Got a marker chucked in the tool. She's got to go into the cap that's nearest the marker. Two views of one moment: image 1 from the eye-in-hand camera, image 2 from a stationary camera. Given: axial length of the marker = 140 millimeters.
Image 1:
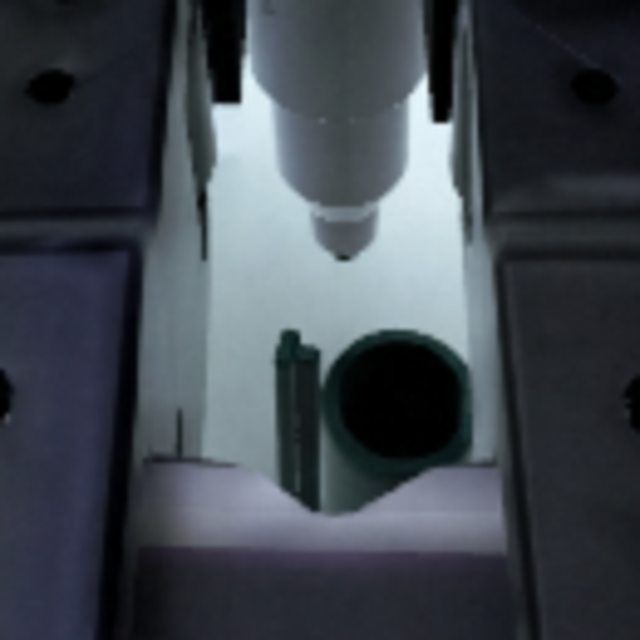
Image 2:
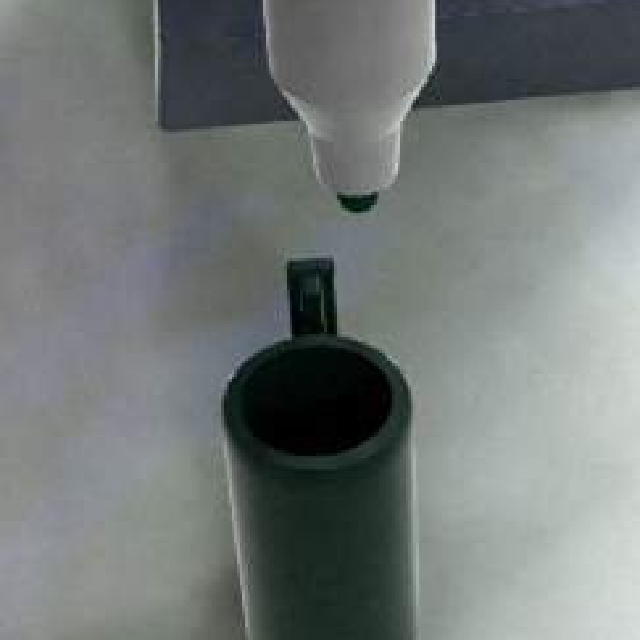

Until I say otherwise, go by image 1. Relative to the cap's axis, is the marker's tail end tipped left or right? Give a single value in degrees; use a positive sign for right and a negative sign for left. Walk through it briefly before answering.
Bottom at (345, 253)
30 mm back along its center line: (338, 52)
If it were straight, that would be at (342, 54)
The difference has a component of 4.1 px left
At about 10.32 px/mm, that's 4.1 / 10.32 = 0.4 mm
Its tail end leans asin(0.4 / 30) = 1° that way, so its bottom points right
Final answer: -1
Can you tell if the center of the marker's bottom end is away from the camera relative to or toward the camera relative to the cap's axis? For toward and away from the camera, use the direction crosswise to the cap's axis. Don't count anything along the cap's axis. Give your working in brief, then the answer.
Image 1: bottom at (345, 253), cap at (401, 398)
Image 2: bottom at (358, 207), cap at (316, 400)
Let g be the gap along the axis, d the offset away from image 1's camera, and s the offset to the right in image 1
s ≈ -6.1 mm
In image 1 it looks 13.8 mm out along the axis: 0.54 g + 0.84 d + 0.03 s = 13.8
In image 2 it looks 16.6 mm out along the axis: 0.7 g + 0.12 d - 0.7 s = 16.6
Solving: g = 16.6 mm, d = 6.0 mm
Final answer: away
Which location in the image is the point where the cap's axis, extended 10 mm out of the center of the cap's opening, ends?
(402, 342)
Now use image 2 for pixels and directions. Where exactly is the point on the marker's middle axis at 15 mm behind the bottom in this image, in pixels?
(352, 67)
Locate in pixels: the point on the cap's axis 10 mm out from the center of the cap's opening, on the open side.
(310, 320)
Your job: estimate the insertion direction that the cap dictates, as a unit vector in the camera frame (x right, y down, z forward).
[0.09, 0.70, 0.70]
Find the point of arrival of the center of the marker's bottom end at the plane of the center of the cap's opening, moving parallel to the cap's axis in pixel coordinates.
(365, 343)
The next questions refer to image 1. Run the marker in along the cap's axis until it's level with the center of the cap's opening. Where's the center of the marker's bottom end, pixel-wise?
(346, 347)
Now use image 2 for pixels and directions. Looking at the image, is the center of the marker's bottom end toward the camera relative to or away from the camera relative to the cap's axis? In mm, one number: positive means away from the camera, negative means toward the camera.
7.1
